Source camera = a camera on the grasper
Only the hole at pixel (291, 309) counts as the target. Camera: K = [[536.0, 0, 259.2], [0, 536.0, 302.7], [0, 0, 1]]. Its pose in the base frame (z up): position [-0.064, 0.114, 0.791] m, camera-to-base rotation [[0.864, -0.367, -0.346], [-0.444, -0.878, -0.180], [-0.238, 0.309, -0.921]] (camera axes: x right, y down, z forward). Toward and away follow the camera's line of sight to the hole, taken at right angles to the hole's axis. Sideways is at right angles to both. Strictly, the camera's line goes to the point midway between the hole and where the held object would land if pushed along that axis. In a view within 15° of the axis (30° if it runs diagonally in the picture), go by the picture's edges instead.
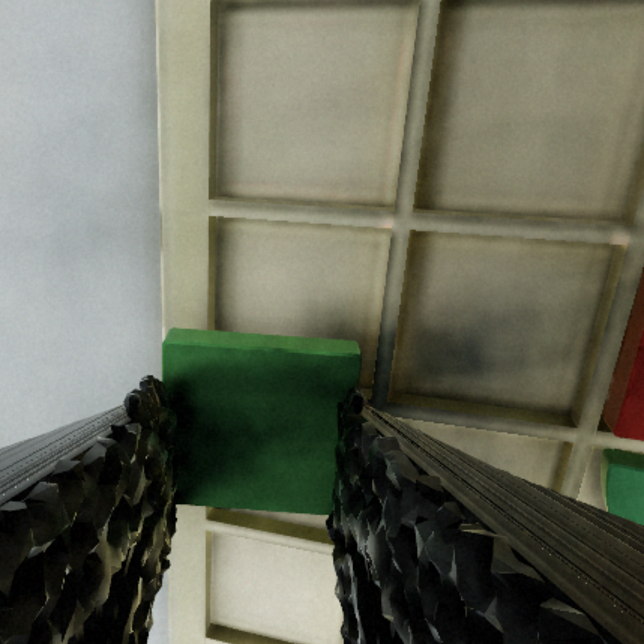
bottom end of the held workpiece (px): (257, 415)
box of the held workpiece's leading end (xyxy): [167, 326, 358, 495]
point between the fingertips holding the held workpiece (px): (255, 437)
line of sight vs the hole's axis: 22°
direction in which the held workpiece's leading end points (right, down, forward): [0.03, -0.34, 0.94]
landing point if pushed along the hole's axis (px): (274, 380)

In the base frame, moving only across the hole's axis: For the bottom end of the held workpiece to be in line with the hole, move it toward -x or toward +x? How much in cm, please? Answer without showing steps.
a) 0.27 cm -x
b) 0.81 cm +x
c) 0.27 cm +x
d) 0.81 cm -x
b

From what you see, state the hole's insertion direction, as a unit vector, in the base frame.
[0.00, 0.00, -1.00]

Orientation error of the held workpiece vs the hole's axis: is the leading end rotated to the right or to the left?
left

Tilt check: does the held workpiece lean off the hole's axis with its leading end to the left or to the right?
left

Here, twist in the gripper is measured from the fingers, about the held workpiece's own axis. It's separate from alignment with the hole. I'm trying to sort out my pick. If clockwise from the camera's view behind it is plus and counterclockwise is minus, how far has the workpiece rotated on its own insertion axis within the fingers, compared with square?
2°

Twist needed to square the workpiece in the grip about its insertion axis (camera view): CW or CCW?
CCW

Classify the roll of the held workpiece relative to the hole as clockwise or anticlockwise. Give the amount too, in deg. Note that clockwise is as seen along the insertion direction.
2° clockwise

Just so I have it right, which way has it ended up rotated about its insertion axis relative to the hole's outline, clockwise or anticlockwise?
Clockwise

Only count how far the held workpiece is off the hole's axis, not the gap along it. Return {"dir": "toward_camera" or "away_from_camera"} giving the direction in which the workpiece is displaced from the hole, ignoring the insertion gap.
{"dir": "away_from_camera"}

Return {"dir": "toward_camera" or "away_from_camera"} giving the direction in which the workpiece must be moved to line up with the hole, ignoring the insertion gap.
{"dir": "toward_camera"}
